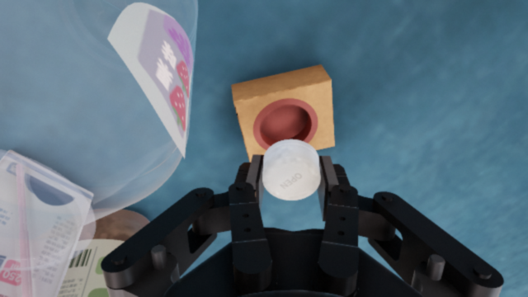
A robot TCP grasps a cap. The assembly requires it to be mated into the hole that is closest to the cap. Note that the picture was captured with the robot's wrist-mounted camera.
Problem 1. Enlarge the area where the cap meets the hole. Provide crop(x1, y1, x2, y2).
crop(220, 70, 360, 210)
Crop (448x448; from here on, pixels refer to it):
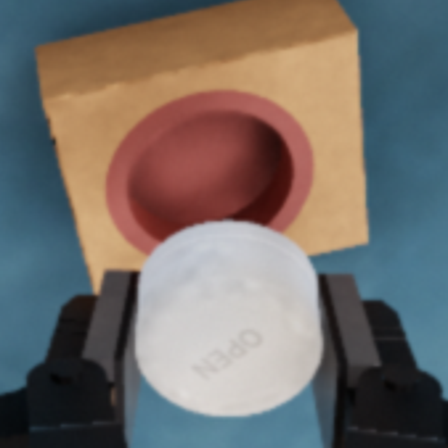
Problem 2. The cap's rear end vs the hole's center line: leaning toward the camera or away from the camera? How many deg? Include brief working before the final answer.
If it were straight, the cap would be seen about 42° from end-on
It's seen about 39° from end-on
Its rear end leans 42 - 39 = 3° toward the camera, so its leading end points away from the camera
=> toward, 3°
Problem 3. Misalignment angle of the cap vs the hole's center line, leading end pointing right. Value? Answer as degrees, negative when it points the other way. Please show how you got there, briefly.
Leading end at [227, 292]
10 mm back along its center line: [227, 328]
If it were straight, that would be at [238, 328]
The difference has a component of 10.2 px left
At about 5.63 px/mm, that's 10.2 / 5.63 = 1.8 mm
Its rear end leans asin(1.8 / 10) = 10° that way, so its leading end points right
=> 10
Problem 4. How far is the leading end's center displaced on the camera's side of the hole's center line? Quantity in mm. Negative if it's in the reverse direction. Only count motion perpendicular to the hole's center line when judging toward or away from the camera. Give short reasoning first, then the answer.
Leading end at [227, 292], hole at [210, 183]
Gap along the axis ≈ 27.2 mm
Pushed straight in, it lands at [200, 209]
Its miss has a component of 21.3 px away from the camera
Scale that way ≈ 3.94 px/mm
Offset = 21.3 / 3.94 = 5.4 mm
=> -5.4
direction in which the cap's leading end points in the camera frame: [0.06, -0.60, 0.80]
